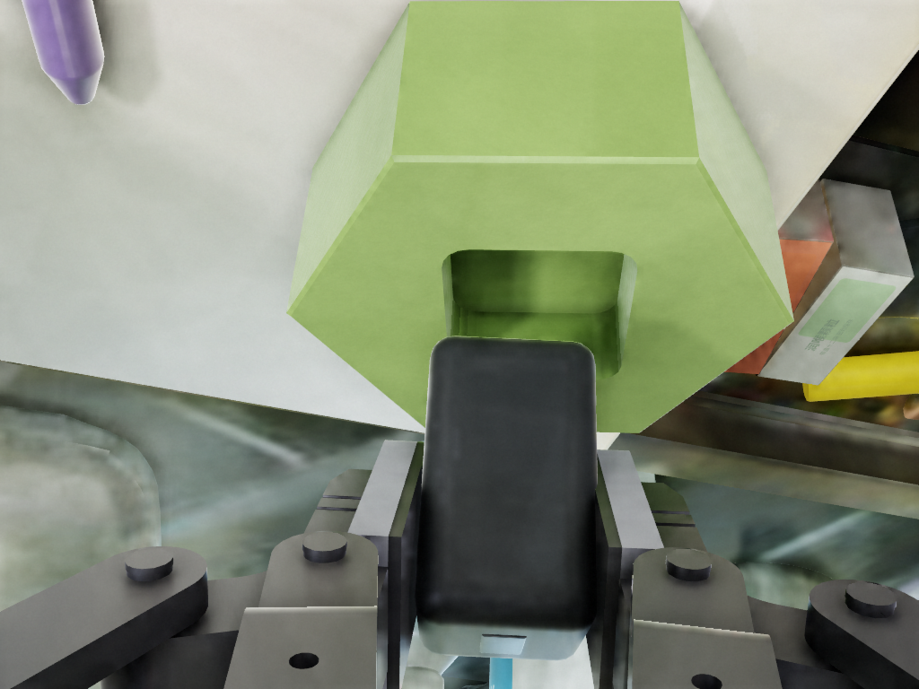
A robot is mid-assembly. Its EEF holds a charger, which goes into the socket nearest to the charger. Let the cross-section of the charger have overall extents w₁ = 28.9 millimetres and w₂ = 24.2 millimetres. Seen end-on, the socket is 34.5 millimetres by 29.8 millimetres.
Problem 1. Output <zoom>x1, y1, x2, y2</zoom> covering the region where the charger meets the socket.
<zoom>130, 129, 690, 689</zoom>
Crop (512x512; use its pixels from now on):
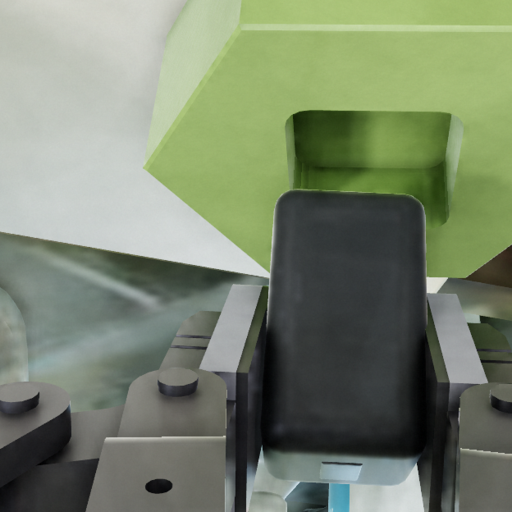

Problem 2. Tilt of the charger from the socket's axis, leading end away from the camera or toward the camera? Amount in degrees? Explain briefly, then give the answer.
If it were straight, the charger would be seen about 56° from end-on
It's seen about 64° from end-on
Its tail end leans 64 - 56 = 8° away from the camera, so its leading end points toward the camera
=> Toward, 8°

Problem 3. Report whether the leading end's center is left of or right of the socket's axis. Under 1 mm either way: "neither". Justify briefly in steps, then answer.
Leading end at [346, 222], socket at [371, 174]
Gap along the axis ≈ 10.5 mm
Pushed straight in, it lands at [347, 174]
Its miss has a component of 24.2 px left
Scale that way ≈ 5.62 px/mm
Offset = 24.2 / 5.62 = 4.3 mm
=> Left

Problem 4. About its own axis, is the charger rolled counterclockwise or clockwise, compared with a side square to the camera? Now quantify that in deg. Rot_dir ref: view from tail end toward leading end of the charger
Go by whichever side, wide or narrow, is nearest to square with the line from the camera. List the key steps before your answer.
Across its leading end, its midline runs from [280, 219] to [412, 225]
Square to the camera, that would run from [280, 220] to [413, 224]
So it's rolled about 2° clockwise
=> Clockwise, 2°

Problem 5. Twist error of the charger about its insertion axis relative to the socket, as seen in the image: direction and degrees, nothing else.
clockwise 3°

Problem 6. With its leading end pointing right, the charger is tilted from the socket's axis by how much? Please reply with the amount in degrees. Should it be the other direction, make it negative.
0

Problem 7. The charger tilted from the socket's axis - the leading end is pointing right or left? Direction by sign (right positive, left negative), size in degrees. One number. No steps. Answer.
0

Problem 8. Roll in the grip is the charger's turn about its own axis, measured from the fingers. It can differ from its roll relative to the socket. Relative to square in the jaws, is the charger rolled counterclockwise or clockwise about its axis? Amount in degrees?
Clockwise, 2°

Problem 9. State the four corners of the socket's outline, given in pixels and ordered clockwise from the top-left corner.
[283, 109], [466, 112], [446, 229], [292, 226]

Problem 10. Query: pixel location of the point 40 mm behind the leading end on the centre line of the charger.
[340, 459]

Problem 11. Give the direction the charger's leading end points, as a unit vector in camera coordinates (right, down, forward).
[0.05, -0.89, 0.46]

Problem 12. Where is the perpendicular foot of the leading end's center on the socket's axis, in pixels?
[371, 223]

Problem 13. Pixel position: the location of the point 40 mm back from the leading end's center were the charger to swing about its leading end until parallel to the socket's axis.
[341, 448]
